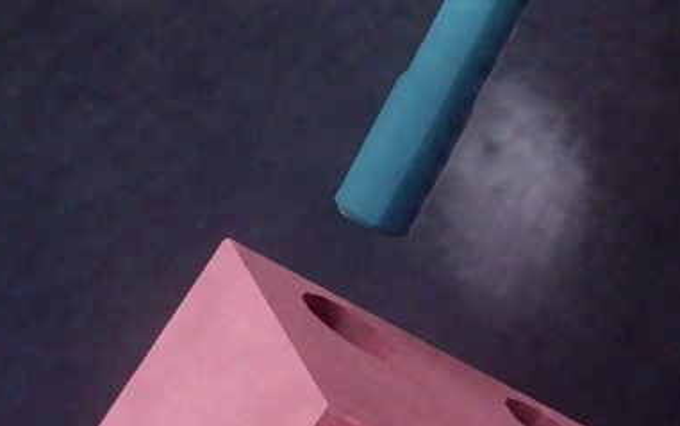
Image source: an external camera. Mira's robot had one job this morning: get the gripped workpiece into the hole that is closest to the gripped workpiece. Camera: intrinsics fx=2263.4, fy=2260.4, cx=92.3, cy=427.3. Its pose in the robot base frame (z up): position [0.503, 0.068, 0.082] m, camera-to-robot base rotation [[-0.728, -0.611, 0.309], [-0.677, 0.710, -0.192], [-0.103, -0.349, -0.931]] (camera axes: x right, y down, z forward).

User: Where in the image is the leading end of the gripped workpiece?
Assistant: (366, 225)
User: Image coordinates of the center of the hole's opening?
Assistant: (351, 327)
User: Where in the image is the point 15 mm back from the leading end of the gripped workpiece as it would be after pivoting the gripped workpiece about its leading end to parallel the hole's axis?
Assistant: (431, 132)
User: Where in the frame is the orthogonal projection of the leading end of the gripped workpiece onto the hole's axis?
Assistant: (398, 260)
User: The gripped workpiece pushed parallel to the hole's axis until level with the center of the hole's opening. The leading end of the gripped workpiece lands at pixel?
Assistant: (321, 291)
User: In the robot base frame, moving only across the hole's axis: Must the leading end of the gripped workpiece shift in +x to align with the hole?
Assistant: No
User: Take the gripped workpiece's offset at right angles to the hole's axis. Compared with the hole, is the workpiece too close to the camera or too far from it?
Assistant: Too far
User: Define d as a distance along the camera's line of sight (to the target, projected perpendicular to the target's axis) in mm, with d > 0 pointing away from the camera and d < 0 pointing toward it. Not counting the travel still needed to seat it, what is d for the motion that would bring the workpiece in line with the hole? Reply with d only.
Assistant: -7.6
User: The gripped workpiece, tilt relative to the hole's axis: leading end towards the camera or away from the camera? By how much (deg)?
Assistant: 7.3 deg towards
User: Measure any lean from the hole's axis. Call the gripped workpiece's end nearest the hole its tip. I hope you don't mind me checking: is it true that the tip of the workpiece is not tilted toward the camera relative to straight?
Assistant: No
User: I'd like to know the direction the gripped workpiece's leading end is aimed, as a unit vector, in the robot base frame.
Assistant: [-0.14, 0.89, -0.43]
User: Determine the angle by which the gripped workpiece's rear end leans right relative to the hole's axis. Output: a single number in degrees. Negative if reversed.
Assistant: -6.6
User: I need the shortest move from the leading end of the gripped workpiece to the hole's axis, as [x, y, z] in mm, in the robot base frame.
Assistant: [-7.8, 2.9, 4.9]
